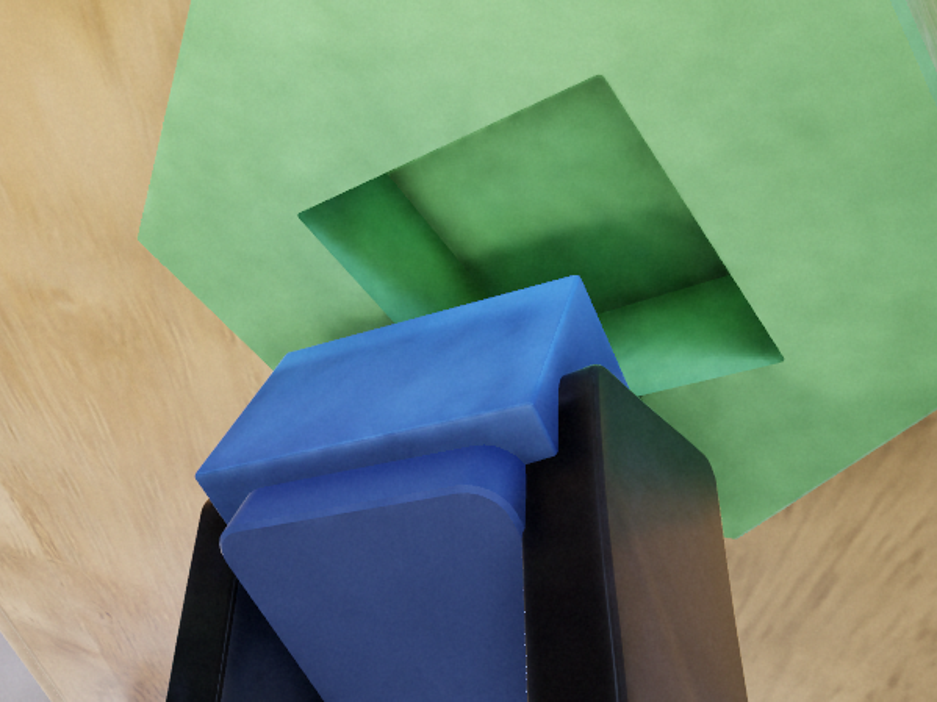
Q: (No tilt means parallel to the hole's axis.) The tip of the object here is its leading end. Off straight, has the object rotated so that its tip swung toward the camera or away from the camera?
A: Away from the camera
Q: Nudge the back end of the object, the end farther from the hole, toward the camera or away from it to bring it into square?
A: Away from it
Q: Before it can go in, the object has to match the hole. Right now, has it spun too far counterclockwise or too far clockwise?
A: clockwise
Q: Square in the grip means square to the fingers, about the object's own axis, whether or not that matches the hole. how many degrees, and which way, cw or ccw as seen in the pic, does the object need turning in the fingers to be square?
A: 7° ccw
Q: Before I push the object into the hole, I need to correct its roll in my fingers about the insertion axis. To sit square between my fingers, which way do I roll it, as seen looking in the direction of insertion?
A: Counterclockwise
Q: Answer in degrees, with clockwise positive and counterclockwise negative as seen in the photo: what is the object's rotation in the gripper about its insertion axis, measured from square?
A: +7°
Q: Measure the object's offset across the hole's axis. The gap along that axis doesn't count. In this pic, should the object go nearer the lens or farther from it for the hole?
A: Nearer
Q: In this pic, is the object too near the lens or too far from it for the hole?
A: Too far
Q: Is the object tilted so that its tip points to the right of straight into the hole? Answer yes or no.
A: yes
